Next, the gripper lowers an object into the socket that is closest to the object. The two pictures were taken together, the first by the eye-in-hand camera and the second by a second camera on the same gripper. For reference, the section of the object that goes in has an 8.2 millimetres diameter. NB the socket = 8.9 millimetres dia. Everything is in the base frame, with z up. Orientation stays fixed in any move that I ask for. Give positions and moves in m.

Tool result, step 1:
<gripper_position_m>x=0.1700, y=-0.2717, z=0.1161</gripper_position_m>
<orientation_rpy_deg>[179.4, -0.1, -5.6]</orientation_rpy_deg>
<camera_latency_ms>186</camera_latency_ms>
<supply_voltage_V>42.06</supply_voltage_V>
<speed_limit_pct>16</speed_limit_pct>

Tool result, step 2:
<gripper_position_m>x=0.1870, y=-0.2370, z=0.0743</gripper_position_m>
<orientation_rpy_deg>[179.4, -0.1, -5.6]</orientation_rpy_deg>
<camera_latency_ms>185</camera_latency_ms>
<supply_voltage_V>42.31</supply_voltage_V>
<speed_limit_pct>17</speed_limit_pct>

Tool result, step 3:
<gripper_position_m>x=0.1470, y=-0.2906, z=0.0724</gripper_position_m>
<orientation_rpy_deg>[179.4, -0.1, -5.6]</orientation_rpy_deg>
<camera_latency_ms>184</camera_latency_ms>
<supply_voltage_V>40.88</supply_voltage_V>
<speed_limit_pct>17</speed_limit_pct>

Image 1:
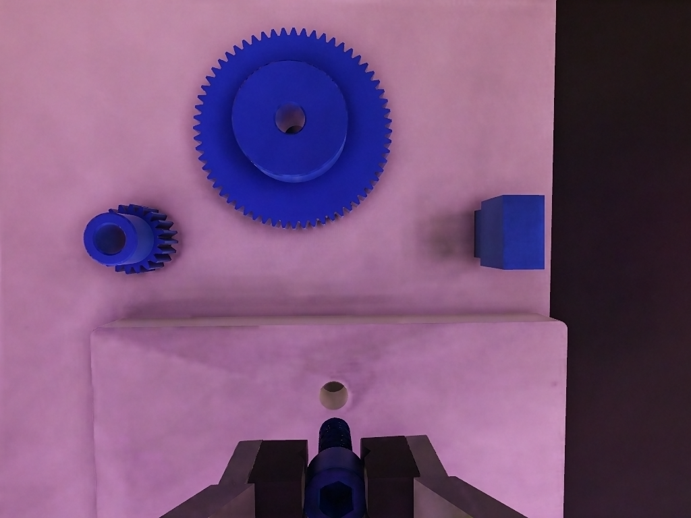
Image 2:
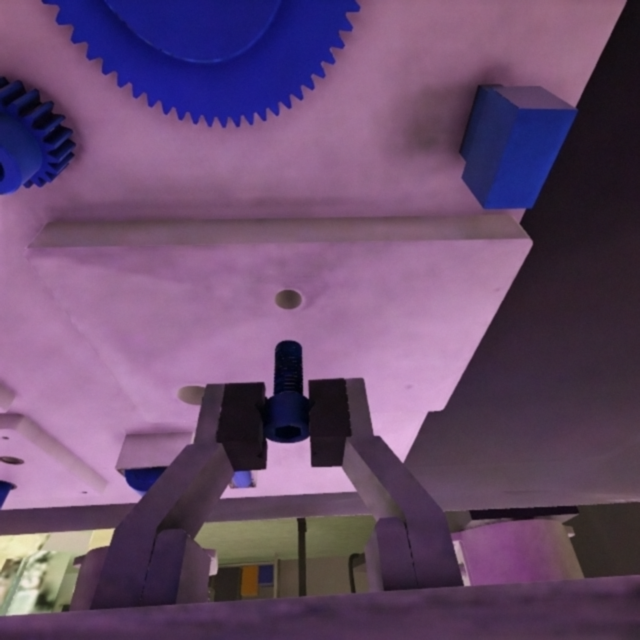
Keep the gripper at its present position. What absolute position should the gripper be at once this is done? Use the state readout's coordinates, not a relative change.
x=0.1470, y=-0.2906, z=0.0724

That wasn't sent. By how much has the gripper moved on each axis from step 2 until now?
x=-0.0400, y=-0.0536, z=-0.0019
